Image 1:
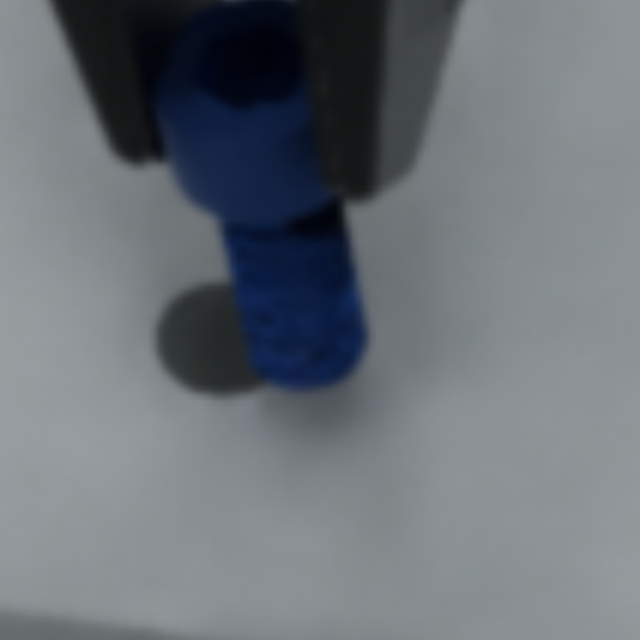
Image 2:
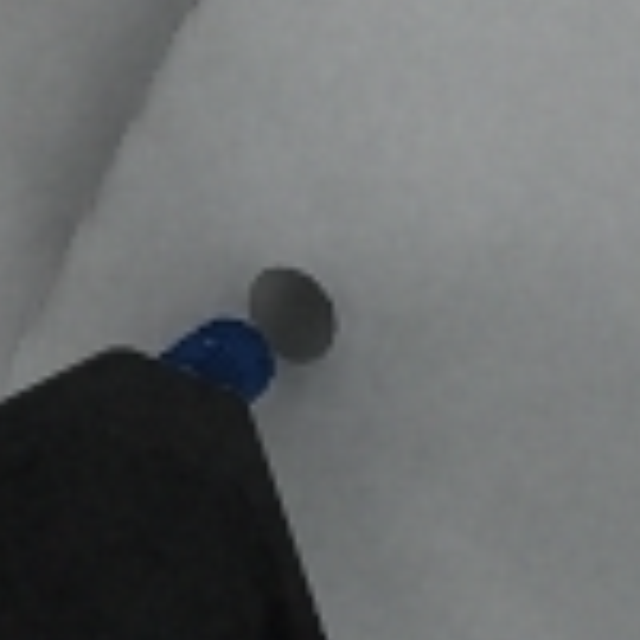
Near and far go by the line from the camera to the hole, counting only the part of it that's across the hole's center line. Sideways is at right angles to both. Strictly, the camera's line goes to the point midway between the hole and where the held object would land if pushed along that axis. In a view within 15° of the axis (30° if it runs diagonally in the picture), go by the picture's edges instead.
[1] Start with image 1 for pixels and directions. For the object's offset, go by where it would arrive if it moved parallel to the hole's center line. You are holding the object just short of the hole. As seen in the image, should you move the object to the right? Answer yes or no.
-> No
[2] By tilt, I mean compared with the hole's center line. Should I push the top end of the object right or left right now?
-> Right
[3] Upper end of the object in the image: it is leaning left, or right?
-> left
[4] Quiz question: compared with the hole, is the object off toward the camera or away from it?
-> Toward it
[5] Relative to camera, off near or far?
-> Near
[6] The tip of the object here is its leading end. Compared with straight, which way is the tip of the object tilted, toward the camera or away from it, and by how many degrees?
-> Toward the camera, 6°
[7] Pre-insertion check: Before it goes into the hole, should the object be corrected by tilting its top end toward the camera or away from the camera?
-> Its top end should be tilted 6° toward the camera.
